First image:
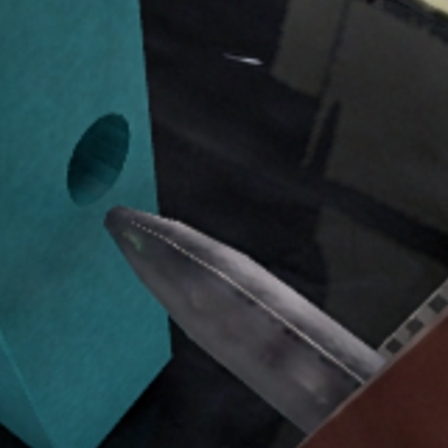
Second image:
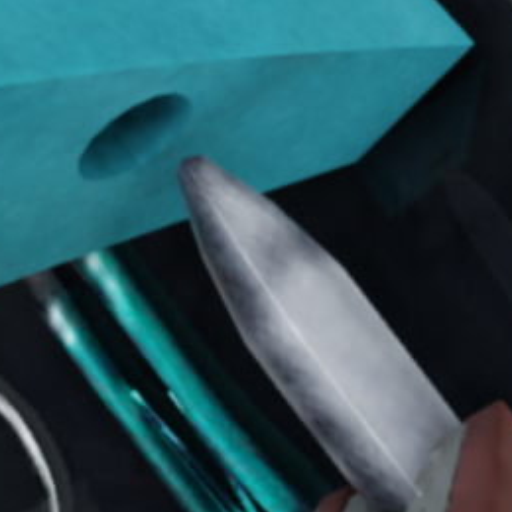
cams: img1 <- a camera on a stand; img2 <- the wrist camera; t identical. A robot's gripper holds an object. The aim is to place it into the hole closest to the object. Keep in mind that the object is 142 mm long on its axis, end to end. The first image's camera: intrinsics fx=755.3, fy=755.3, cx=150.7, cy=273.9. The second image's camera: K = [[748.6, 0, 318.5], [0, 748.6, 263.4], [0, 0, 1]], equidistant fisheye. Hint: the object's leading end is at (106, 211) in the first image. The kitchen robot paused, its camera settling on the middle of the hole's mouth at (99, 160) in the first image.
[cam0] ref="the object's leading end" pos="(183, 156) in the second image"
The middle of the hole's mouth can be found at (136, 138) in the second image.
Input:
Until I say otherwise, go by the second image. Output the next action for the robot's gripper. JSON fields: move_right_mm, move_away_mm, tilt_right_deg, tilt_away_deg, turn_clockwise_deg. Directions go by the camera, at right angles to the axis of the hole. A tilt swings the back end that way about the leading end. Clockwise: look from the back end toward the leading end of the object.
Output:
{"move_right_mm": -2.2, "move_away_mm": -5.6, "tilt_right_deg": 0, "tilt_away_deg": -7, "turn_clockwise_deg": 0}

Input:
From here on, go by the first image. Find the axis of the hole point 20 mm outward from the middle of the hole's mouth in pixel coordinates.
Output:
(254, 250)

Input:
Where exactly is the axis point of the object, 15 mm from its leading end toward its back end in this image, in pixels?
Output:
(207, 292)

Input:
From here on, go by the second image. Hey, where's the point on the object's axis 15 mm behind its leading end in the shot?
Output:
(286, 293)

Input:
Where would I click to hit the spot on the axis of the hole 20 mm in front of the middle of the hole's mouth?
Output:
(284, 336)

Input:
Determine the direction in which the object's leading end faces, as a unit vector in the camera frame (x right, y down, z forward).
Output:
[-0.61, -0.80, 0.00]

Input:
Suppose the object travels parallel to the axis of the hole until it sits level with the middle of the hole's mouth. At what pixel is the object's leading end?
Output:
(172, 142)

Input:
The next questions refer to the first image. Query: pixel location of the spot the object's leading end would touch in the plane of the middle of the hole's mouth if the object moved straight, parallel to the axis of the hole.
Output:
(94, 204)

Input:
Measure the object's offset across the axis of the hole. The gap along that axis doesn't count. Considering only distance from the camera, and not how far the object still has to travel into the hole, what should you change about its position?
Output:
Move it closer to the camera
